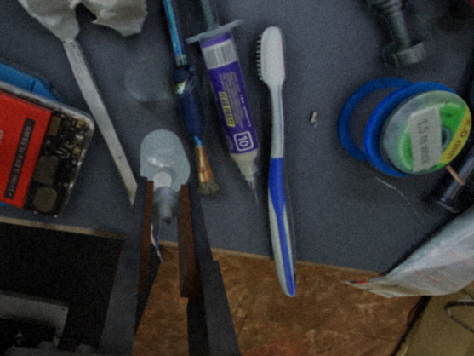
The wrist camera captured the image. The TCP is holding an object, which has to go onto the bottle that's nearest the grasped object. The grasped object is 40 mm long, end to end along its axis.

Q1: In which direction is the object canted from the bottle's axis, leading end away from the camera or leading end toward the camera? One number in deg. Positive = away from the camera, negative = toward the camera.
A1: 1

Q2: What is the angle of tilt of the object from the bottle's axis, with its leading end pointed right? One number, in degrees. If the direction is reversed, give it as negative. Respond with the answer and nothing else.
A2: 1

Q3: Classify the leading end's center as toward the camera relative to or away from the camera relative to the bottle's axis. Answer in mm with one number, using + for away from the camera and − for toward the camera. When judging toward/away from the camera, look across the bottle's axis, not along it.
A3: 3

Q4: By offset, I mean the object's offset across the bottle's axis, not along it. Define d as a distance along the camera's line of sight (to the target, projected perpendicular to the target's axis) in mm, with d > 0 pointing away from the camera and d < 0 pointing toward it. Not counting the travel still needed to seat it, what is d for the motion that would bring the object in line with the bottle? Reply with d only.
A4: -3

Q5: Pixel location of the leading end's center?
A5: (164, 198)

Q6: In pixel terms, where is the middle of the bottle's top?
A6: (162, 180)

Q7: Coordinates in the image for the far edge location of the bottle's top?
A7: (163, 189)

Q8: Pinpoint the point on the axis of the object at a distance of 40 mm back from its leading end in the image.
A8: (168, 251)

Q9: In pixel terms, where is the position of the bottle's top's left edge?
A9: (152, 182)

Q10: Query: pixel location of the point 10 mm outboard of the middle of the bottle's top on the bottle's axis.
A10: (163, 189)

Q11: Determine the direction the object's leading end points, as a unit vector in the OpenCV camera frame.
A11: [-0.03, -0.31, 0.95]

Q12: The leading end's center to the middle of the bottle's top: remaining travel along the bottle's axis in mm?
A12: 13 mm

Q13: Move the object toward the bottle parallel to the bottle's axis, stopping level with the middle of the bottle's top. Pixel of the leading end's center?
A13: (162, 186)
